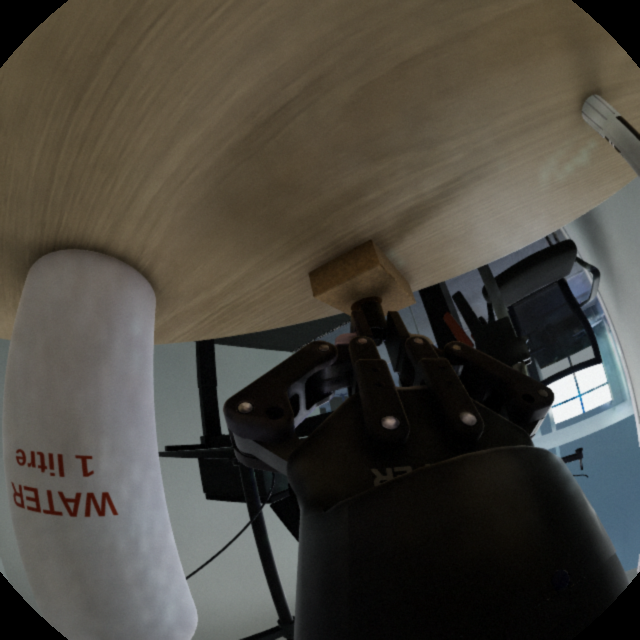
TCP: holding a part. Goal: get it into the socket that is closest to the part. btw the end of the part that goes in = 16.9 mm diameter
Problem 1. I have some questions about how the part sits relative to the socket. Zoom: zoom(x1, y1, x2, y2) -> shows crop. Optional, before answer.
zoom(310, 270, 410, 370)
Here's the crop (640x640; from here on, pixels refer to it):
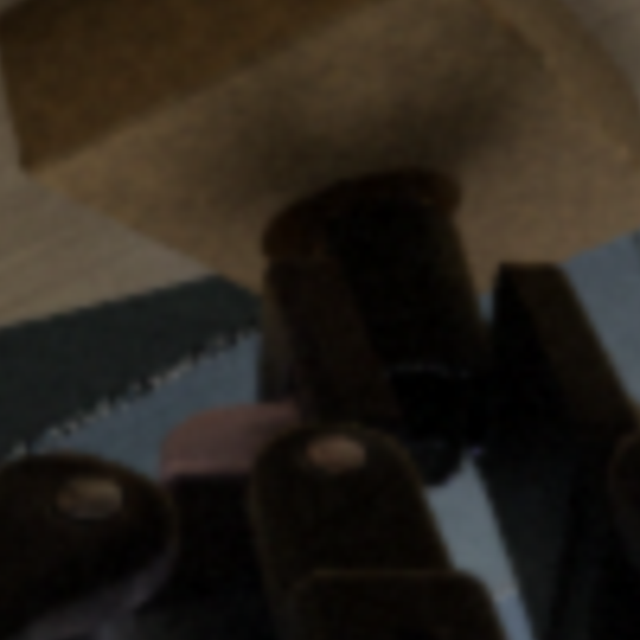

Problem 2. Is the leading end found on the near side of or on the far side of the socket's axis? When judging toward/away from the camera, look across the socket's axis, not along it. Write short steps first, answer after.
Leading end at (387, 247), socket at (361, 221)
Gap along the axis ≈ 5.3 mm
Pushed straight in, it lands at (374, 203)
Its miss has a component of 13.8 px to the near side
Scale that way ≈ 3.78 px/mm
Offset = 13.8 / 3.78 = 3.7 mm
=> Near side

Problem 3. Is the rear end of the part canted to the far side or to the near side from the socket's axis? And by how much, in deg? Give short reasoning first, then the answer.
If it were straight, the part would be seen about 67° from end-on
It's seen about 47° from end-on
Its rear end leans 67 - 47 = 20° to the near side, so its leading end points to the far side
=> 20° to the near side
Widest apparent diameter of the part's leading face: 149 px
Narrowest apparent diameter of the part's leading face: 102 px
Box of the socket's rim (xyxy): [260, 168, 463, 270]
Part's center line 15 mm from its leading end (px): (403, 357)
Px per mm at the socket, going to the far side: 3.7
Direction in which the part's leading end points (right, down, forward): [0.01, -0.75, 0.66]
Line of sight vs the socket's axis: 66°
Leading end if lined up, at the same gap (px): (374, 265)
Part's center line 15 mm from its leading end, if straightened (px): (425, 378)
